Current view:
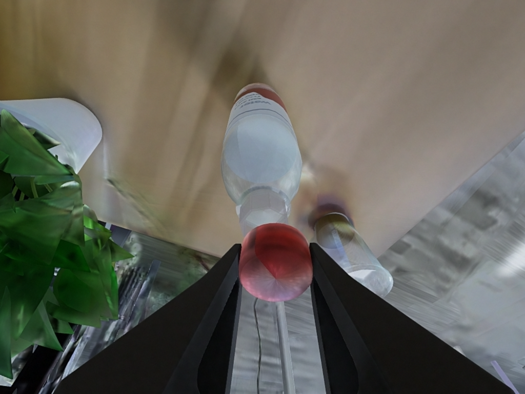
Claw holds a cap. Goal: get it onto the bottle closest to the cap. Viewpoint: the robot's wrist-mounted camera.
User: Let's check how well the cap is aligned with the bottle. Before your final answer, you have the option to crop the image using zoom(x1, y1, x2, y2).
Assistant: zoom(240, 180, 360, 300)
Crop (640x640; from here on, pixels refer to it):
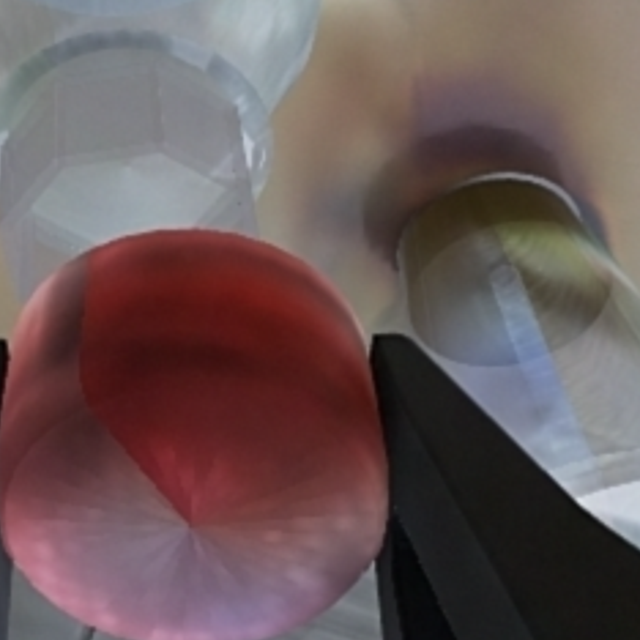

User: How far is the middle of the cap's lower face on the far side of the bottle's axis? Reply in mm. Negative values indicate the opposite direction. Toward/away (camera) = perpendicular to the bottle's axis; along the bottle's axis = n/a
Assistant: 0.4

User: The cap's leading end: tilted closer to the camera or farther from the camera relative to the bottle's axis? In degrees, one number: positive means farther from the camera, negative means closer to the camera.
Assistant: 5

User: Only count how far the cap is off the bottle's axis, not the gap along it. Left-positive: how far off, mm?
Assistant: -4.5 mm

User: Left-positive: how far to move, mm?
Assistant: 4.5 mm

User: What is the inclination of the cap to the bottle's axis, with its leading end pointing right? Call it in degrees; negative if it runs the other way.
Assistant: 3

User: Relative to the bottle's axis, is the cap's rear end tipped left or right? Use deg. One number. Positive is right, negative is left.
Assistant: -3

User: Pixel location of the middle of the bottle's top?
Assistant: (130, 247)

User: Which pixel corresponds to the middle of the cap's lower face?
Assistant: (188, 374)

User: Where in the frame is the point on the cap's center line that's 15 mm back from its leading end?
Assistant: (192, 505)

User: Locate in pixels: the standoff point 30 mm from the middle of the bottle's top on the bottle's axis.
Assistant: (145, 499)

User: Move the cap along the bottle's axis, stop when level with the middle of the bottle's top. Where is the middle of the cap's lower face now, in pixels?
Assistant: (176, 247)
